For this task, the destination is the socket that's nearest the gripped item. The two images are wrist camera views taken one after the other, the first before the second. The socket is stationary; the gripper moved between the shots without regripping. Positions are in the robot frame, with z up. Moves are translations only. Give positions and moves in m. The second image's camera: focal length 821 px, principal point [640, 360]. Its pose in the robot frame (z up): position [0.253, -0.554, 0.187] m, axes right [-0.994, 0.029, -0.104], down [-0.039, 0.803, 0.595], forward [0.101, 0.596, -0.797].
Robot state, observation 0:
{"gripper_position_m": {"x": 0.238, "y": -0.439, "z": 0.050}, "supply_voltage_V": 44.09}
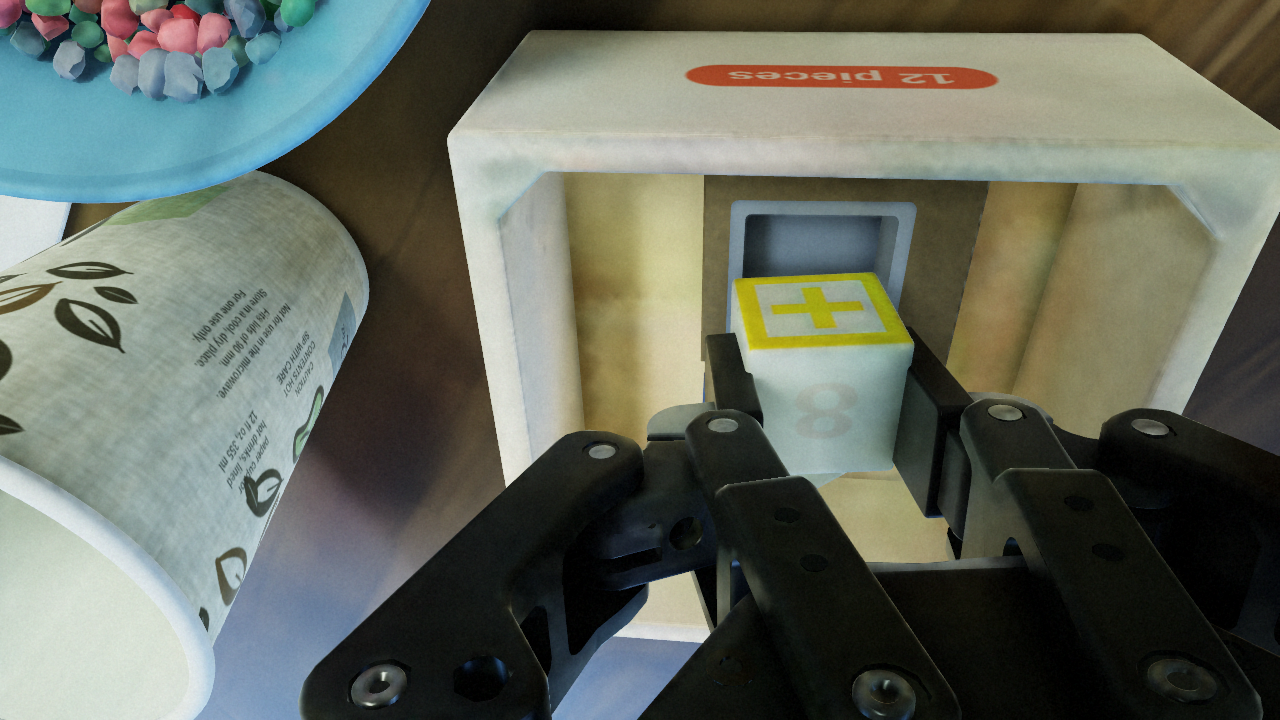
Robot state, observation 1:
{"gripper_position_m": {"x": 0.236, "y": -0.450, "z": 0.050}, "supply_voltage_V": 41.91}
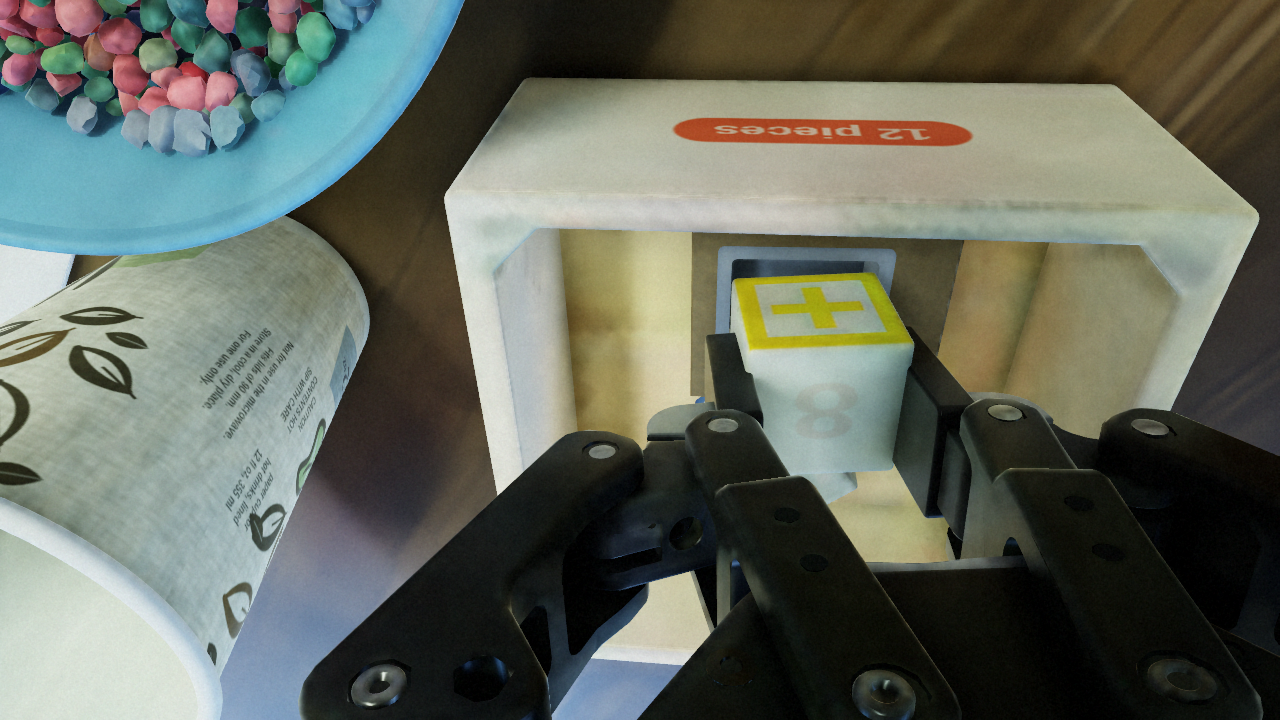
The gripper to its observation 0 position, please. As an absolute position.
{"x": 0.238, "y": -0.439, "z": 0.050}
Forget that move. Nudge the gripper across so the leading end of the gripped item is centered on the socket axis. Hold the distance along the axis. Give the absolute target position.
{"x": 0.236, "y": -0.450, "z": 0.050}
